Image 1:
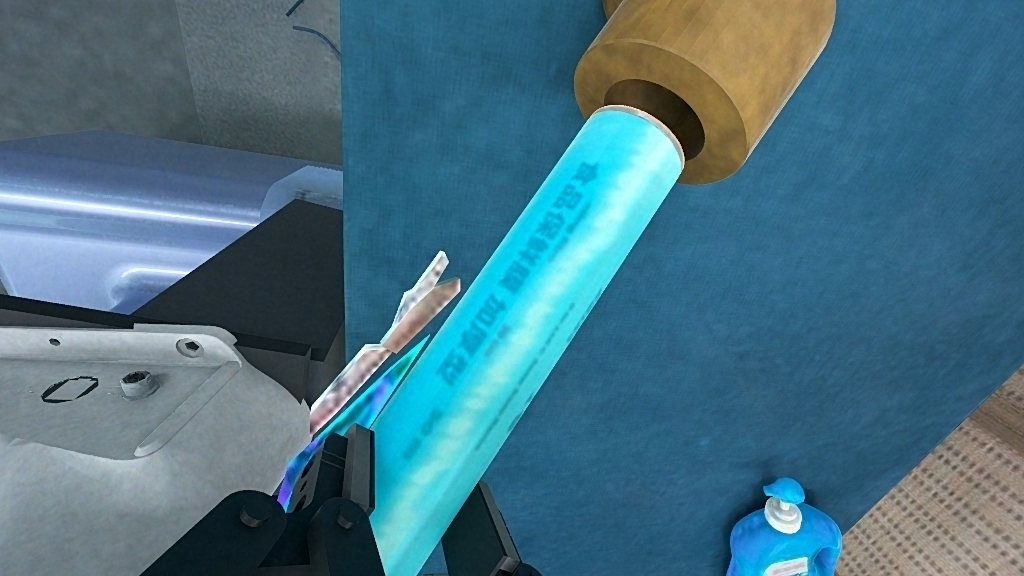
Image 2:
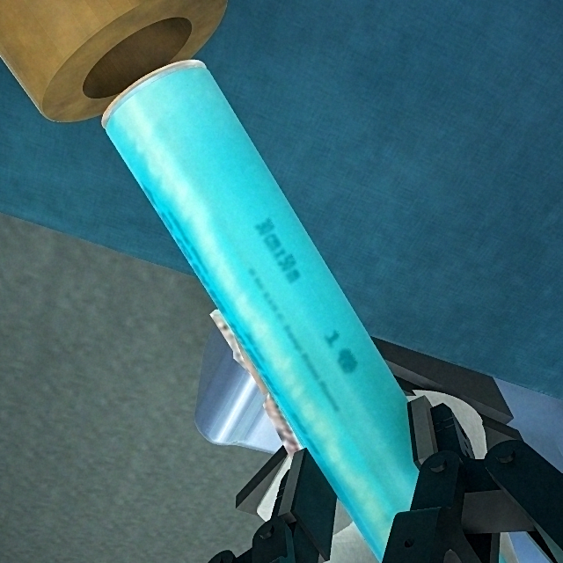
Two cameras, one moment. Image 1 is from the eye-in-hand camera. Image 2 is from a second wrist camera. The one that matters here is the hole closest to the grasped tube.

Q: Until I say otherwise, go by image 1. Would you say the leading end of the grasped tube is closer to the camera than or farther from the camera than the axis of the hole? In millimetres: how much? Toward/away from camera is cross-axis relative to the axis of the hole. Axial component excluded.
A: closer, 3.0 mm
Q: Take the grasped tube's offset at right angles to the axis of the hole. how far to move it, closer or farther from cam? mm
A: farther, 3.0 mm
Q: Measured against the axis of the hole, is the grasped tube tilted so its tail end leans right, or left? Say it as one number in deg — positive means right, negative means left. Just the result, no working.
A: 1
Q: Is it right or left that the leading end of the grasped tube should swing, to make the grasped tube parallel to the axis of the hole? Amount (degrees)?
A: right, 1°
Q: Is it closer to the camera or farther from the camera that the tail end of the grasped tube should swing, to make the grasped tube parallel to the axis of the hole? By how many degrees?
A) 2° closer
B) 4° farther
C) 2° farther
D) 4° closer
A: B
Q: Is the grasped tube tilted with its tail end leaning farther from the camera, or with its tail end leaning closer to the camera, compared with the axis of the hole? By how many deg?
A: closer, 4°
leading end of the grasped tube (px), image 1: (635, 144)
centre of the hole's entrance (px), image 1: (651, 124)
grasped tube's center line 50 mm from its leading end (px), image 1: (565, 246)
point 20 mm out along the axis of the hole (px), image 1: (622, 164)
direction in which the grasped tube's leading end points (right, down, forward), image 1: [0.57, -0.82, 0.11]
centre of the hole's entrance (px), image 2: (138, 60)
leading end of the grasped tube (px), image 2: (152, 93)
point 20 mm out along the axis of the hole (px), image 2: (172, 110)
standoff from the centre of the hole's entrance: 12.2 mm
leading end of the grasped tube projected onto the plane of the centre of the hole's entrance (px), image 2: (132, 62)
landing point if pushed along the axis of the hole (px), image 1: (652, 120)
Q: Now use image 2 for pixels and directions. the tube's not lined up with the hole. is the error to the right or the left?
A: to the left
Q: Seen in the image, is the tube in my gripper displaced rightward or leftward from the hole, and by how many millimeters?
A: Leftward, 2.4 mm
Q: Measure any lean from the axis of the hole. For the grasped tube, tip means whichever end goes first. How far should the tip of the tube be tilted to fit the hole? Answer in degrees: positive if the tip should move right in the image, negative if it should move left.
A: -2°
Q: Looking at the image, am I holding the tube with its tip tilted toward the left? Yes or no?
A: No
